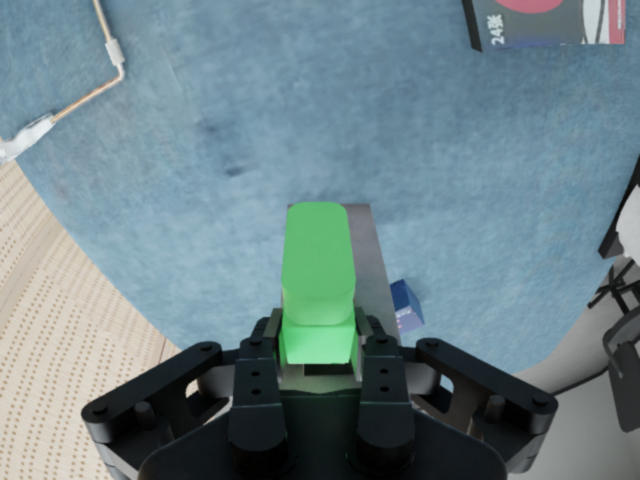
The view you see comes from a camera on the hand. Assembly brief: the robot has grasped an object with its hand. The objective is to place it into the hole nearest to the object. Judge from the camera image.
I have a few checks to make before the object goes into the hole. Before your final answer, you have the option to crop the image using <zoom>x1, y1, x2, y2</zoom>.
<zoom>200, 200, 450, 450</zoom>
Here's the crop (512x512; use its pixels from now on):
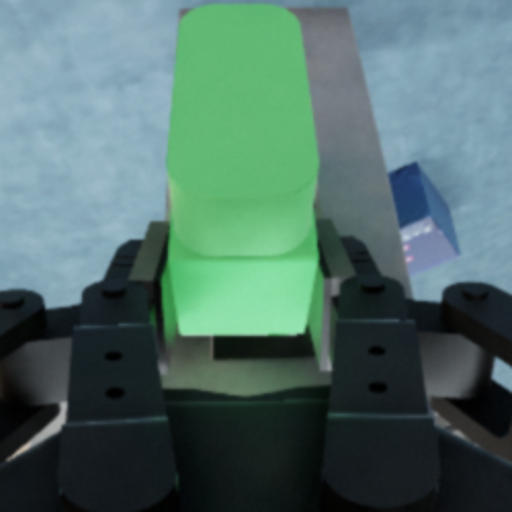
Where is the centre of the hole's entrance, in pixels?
(269, 253)
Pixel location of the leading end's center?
(240, 234)
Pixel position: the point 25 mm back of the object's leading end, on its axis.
(241, 177)
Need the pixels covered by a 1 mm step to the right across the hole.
3.6
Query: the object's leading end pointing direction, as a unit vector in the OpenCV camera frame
[-0.02, 0.74, 0.67]
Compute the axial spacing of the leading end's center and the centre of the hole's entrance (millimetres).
4.8 mm
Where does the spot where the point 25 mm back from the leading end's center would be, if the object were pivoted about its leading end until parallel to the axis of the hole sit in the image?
(241, 178)
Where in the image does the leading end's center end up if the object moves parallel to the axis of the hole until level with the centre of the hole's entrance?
(240, 243)
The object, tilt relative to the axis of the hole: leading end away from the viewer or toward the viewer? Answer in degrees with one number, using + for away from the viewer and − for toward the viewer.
-1
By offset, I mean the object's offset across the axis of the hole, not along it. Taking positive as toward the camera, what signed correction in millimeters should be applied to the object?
+3.0 mm
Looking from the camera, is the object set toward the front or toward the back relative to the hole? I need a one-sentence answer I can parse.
It is set toward the back.
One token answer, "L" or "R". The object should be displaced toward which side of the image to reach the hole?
R
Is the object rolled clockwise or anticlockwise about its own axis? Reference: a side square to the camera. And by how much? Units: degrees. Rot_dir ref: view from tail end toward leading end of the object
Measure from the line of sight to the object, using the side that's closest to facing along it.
anticlockwise, 2 deg
